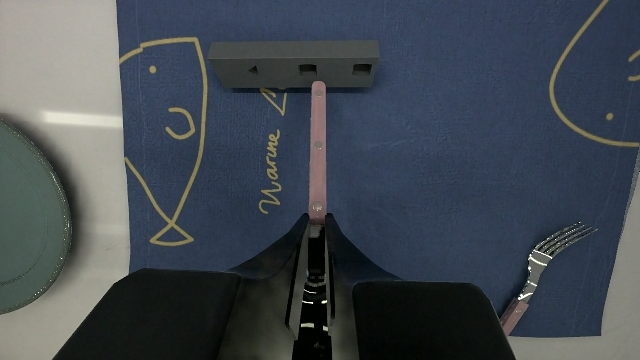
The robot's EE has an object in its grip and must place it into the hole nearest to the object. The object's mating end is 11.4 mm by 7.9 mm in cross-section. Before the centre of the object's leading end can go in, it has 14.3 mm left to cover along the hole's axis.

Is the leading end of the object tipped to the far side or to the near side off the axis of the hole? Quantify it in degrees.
2° to the near side
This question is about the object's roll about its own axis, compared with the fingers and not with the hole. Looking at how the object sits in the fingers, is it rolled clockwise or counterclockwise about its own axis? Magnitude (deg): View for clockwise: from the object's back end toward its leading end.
6° clockwise
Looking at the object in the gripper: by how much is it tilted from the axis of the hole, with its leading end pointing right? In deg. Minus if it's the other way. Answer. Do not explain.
-1
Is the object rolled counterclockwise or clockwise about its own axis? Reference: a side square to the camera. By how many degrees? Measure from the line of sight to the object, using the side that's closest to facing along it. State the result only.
4° clockwise
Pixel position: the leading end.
(318, 83)
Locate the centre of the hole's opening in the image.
(307, 70)
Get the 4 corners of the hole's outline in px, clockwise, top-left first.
(297, 64), (316, 64), (316, 75), (299, 75)
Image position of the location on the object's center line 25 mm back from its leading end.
(318, 109)
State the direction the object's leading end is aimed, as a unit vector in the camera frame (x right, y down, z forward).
[0.01, -0.95, 0.31]
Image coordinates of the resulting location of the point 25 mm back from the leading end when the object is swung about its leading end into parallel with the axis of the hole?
(317, 108)
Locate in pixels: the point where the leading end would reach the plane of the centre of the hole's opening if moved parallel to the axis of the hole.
(318, 70)
